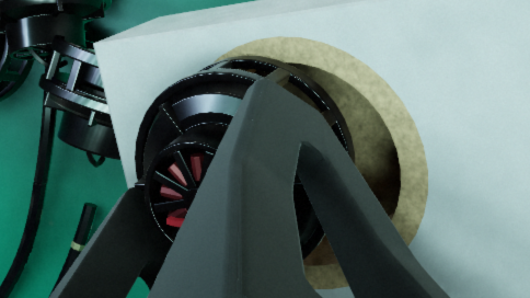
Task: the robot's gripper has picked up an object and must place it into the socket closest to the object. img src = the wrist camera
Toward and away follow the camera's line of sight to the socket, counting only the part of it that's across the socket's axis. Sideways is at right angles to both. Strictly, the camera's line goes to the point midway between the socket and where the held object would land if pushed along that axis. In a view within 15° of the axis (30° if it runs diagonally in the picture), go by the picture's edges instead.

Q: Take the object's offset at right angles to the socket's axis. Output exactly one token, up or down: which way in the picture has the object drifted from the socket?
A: up

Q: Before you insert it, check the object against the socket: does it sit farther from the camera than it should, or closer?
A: Farther
